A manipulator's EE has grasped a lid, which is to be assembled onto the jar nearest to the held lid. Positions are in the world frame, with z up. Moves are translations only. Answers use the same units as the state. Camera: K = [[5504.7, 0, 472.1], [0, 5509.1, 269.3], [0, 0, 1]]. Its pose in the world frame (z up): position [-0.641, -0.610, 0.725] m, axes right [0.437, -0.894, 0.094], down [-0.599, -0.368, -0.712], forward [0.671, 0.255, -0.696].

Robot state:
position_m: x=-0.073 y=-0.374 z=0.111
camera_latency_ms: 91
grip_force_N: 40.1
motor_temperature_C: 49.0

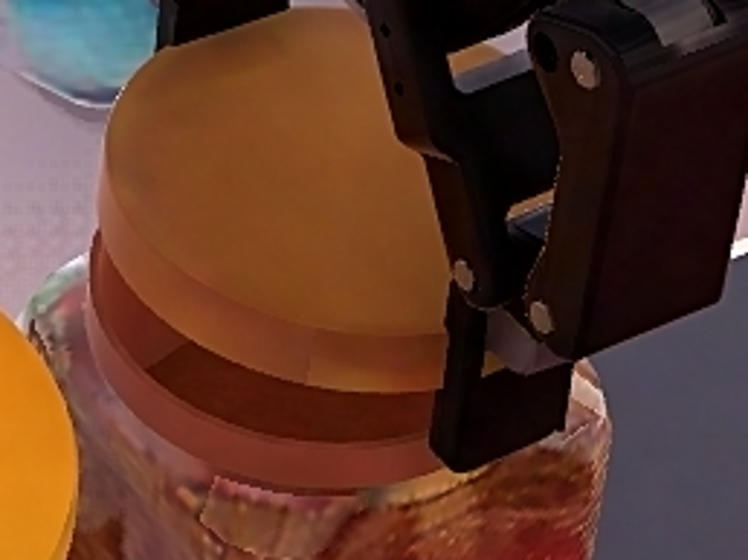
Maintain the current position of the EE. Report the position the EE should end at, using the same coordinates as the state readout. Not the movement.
x=-0.073 y=-0.374 z=0.111

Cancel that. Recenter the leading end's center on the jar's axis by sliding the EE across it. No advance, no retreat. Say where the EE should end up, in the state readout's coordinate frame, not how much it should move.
x=-0.071 y=-0.370 z=0.111
